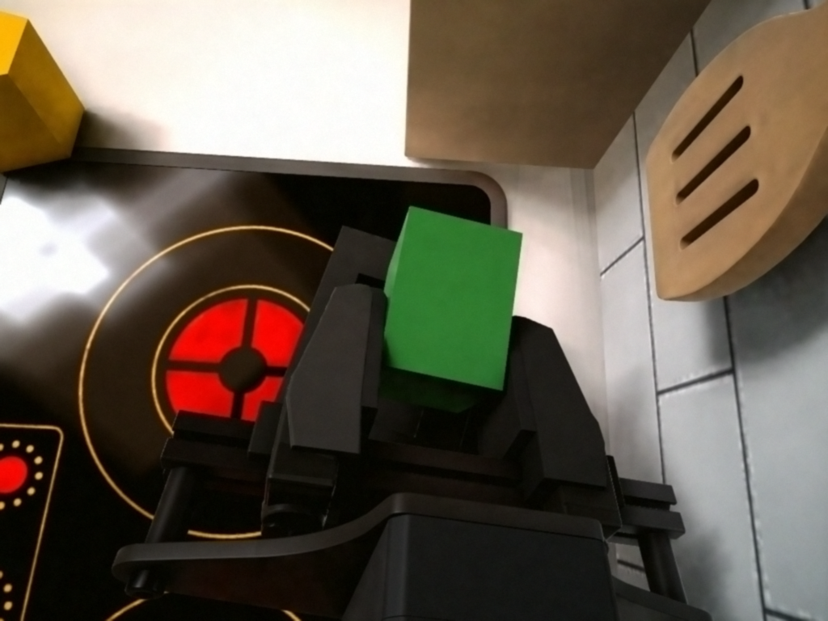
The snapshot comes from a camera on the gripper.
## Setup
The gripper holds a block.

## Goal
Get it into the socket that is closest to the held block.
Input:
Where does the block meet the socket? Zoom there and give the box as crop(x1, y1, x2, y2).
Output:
crop(140, 140, 540, 540)
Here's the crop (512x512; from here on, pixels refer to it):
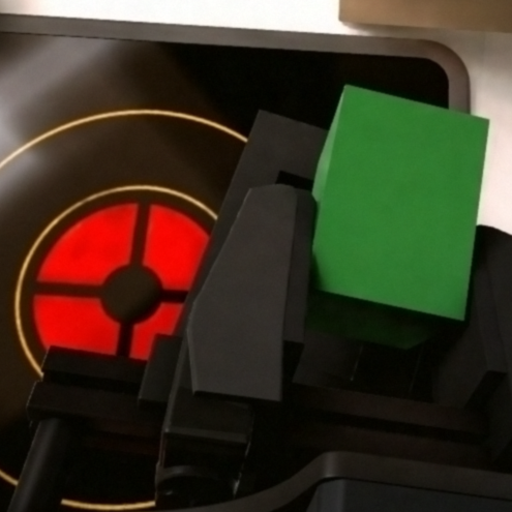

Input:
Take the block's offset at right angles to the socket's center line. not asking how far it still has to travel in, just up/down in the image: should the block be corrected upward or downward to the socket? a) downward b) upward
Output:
a

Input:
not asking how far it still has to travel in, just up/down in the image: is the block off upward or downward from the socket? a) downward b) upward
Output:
b

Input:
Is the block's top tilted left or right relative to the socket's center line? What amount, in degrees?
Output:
Right, 6°

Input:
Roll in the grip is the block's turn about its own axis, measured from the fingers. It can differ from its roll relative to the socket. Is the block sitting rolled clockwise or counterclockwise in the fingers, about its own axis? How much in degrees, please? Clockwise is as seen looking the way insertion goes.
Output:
Clockwise, 3°

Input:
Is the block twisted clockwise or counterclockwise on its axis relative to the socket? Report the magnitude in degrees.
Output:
Counterclockwise, 7°

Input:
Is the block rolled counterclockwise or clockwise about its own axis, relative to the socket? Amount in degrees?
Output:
Counterclockwise, 7°

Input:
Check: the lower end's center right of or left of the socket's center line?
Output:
Right

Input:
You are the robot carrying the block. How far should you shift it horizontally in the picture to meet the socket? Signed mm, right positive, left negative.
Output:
-10 mm
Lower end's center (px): (361, 254)
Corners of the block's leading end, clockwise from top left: (317, 163), (431, 189), (407, 349), (284, 324)
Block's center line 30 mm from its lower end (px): (391, 213)
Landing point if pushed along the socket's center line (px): (359, 259)
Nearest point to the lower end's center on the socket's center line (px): (315, 265)
